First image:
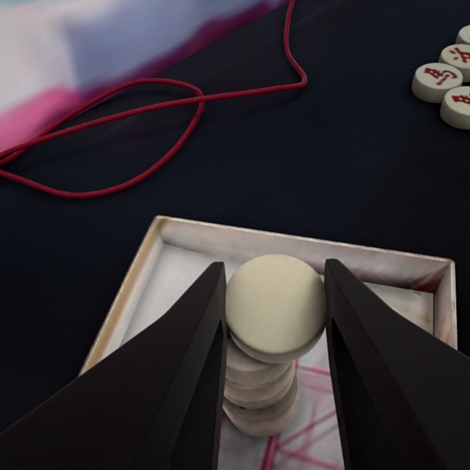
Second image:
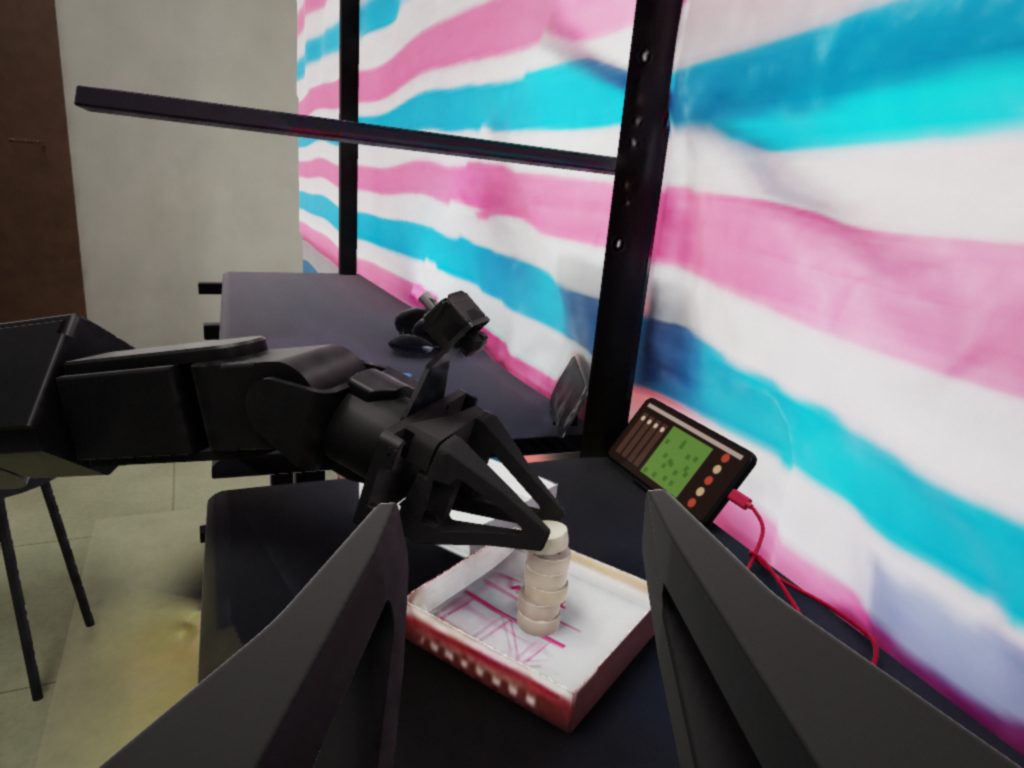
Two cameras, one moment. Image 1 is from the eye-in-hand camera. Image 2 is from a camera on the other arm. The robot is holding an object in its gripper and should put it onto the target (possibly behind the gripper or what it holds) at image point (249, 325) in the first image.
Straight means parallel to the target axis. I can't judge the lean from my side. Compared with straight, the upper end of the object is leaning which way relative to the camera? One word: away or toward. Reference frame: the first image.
toward

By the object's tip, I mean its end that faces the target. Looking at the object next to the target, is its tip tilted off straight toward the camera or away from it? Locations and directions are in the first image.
Its tip is tilted off away from the camera.

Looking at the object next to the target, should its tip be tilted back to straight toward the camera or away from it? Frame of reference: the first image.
Its tip should be tilted back toward the camera.

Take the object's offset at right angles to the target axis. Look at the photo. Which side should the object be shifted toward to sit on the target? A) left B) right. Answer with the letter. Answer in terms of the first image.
A
